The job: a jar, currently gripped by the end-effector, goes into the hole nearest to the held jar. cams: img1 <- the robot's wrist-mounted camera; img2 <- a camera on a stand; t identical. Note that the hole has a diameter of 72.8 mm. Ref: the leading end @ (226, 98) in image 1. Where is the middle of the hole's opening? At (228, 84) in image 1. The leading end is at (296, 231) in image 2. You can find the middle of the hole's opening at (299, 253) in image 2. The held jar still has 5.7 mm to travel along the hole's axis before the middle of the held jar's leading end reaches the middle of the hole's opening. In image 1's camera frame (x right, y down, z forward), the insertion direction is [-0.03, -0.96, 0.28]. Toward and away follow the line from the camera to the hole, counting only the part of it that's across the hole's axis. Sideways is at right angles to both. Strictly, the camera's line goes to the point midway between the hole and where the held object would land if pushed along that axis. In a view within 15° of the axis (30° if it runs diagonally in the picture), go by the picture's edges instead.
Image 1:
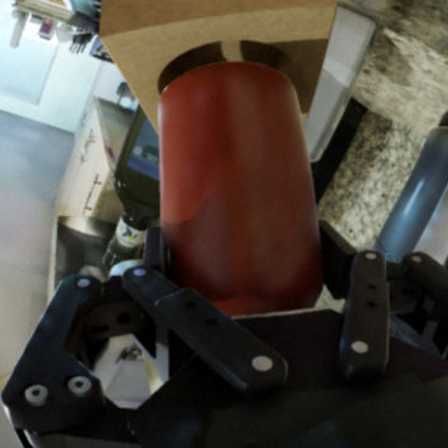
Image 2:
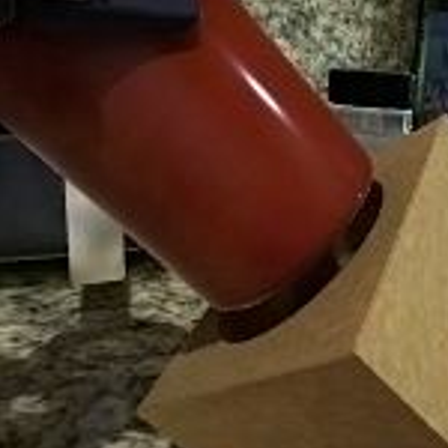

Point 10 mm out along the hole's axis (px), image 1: (230, 101)
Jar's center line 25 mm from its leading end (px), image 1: (232, 142)
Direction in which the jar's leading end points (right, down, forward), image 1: [-0.02, -0.96, 0.29]
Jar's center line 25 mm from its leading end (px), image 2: (245, 179)
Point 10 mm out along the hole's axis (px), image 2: (279, 233)
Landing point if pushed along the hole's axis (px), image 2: (307, 243)
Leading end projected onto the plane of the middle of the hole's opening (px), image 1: (225, 89)

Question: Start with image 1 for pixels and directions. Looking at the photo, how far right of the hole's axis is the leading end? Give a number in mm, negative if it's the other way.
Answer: -1.7

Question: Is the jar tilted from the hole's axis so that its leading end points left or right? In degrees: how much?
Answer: 0°

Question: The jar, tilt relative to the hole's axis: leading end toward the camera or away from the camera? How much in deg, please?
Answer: 1° away

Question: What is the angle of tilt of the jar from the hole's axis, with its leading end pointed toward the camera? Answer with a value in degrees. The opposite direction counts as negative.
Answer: -1

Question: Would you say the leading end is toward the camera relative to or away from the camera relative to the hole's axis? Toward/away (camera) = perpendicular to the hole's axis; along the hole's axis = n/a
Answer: Away
